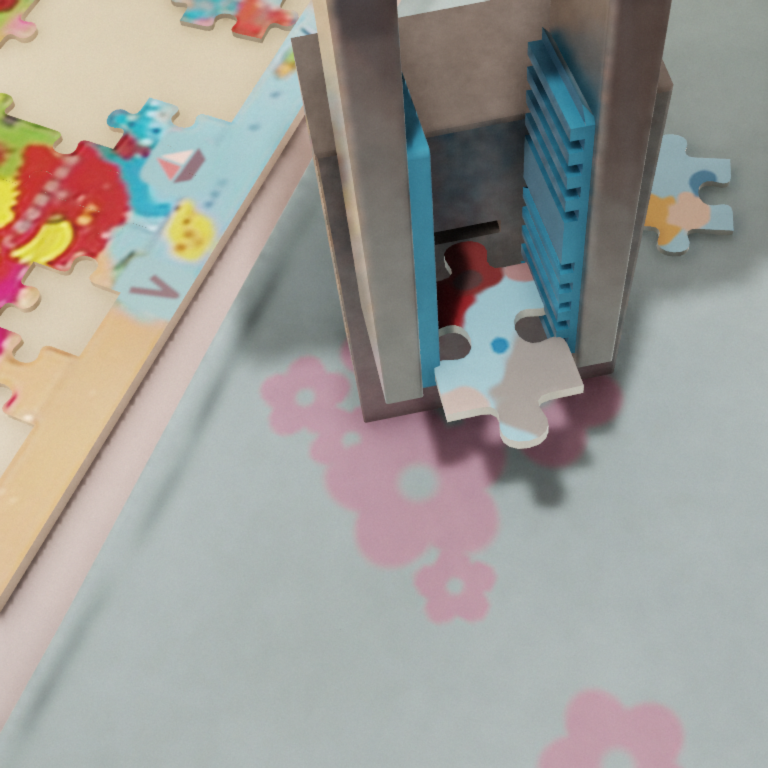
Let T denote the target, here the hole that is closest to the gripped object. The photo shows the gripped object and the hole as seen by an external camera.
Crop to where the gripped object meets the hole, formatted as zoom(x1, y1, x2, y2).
zoom(240, 130, 630, 520)
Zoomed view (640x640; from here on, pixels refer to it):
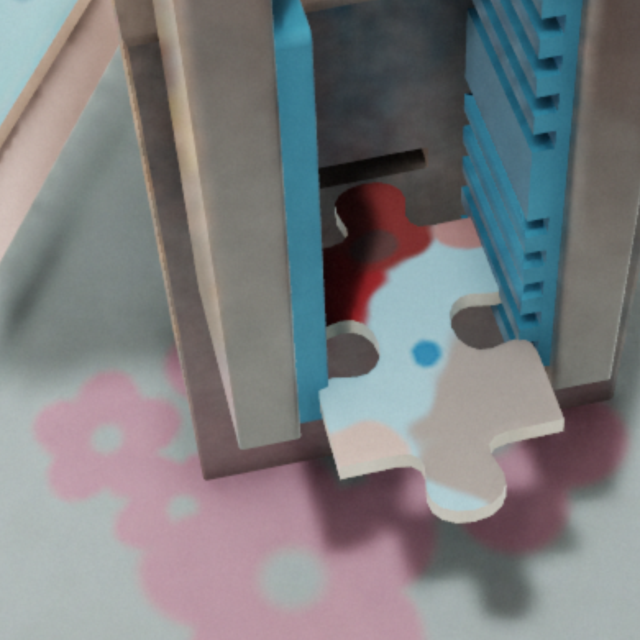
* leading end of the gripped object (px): (363, 189)
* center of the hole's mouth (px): (320, 178)
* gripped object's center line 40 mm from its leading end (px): (469, 498)
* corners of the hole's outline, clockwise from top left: (210, 189), (428, 146), (427, 167), (213, 209)
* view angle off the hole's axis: 53.8°
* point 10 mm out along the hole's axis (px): (341, 257)
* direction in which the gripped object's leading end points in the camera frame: [-0.19, -0.76, 0.62]
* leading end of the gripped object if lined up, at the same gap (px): (323, 188)
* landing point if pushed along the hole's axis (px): (360, 179)

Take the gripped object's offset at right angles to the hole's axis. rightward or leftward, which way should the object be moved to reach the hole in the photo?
leftward

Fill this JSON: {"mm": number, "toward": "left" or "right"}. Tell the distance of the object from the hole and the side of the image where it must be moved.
{"mm": 3.9, "toward": "left"}

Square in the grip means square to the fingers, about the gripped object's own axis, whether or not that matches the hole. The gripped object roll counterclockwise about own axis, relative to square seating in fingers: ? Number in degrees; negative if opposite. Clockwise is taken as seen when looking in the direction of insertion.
1.8

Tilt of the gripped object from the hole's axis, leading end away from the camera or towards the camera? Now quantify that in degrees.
away, 8.5°

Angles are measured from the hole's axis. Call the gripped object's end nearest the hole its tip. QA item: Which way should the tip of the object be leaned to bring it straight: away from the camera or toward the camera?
The tip should be leaned 8.5° toward the camera.

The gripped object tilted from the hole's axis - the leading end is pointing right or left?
left

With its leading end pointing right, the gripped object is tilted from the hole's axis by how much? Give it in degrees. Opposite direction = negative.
-2.3

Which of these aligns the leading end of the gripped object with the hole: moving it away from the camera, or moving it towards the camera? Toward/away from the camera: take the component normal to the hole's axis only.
towards

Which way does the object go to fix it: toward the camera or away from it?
Toward the camera, 2.1 mm.
